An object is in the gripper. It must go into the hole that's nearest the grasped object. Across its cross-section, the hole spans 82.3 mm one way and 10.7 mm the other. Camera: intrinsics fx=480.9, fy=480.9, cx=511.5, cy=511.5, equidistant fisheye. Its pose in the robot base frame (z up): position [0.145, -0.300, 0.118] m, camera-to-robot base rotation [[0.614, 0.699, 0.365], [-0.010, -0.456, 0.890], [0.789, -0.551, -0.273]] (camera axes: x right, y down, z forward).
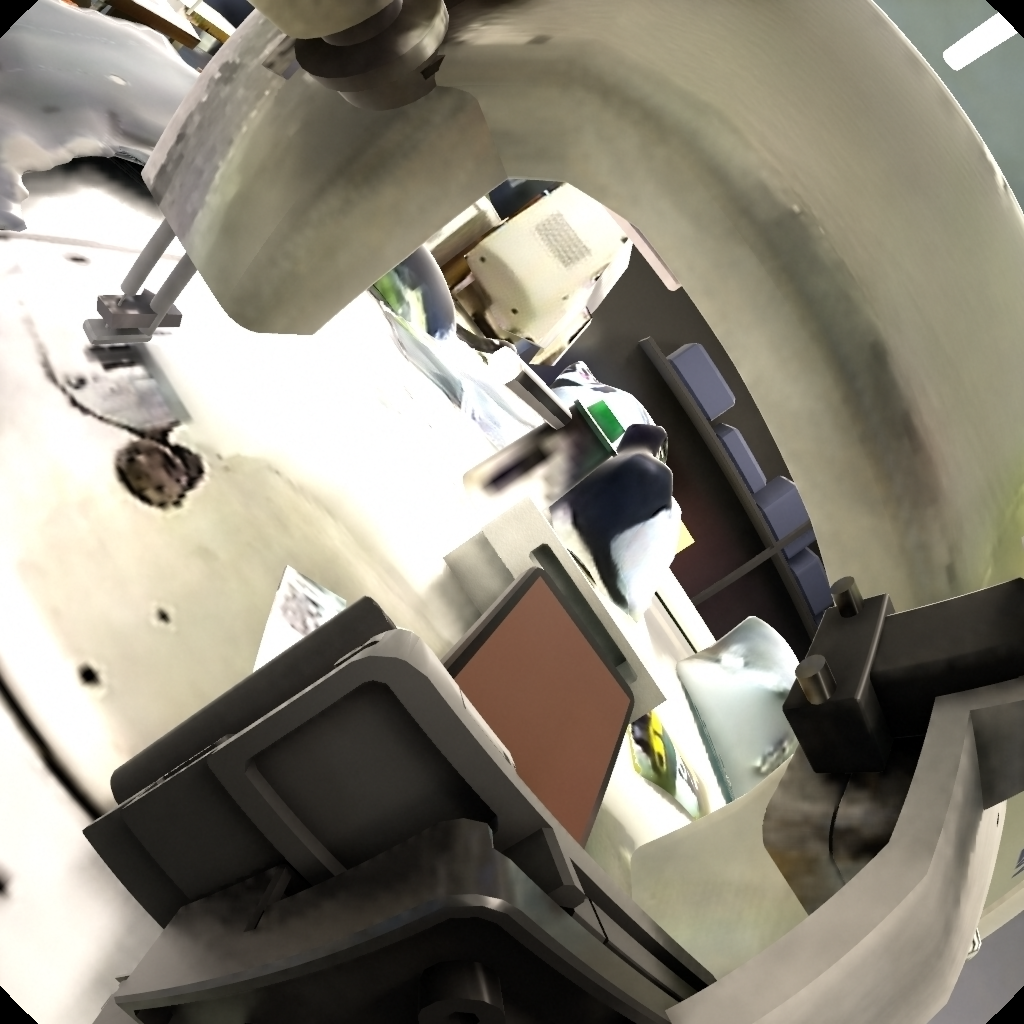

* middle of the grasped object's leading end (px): [584, 635]
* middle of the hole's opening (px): [585, 618]
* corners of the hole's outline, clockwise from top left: [526, 554], [545, 541], [639, 678], [621, 690]
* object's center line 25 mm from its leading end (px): [567, 667]
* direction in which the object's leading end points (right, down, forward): [0.39, -0.31, 0.87]
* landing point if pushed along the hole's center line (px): [581, 627]
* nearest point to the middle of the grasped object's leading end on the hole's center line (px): [588, 626]
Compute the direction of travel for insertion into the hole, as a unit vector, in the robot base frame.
[0.39, 0.89, -0.21]
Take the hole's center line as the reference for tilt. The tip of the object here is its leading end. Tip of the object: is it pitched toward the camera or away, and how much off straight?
Toward, 10°
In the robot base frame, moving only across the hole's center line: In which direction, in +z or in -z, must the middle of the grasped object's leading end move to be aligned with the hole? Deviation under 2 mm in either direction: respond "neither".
+z
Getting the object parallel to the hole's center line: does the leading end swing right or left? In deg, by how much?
25 deg left
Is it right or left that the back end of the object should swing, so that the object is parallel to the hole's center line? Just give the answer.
right
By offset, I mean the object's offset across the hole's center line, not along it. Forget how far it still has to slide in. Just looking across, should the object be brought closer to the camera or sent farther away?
closer
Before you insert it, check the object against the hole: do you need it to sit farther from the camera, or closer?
Closer
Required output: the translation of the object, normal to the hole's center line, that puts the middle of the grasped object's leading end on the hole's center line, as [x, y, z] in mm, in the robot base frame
[-2.1, 1.8, 3.8]
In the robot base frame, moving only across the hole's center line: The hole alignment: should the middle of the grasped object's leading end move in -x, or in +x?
-x
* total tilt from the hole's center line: 27 deg
